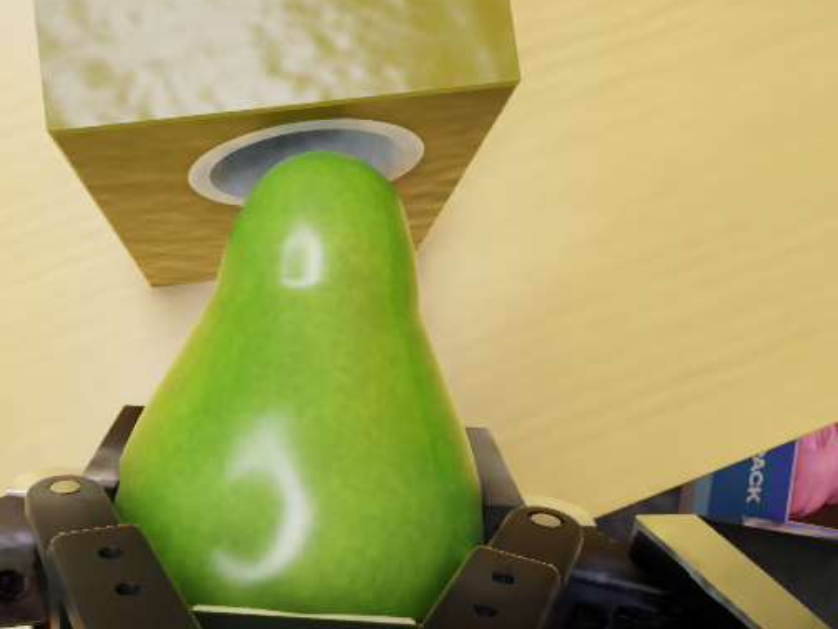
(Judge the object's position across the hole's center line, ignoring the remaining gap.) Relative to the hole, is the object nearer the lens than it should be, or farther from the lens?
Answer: Nearer
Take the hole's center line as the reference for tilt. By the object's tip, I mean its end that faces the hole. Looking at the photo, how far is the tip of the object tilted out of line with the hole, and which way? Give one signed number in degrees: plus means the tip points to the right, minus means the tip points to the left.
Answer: 12°
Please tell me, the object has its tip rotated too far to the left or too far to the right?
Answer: Too far to the right.
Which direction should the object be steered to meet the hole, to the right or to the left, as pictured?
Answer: It should be steered to the left.
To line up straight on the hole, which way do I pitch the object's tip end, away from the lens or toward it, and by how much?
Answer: Away from the lens, 2°
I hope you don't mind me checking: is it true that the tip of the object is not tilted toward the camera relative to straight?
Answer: No
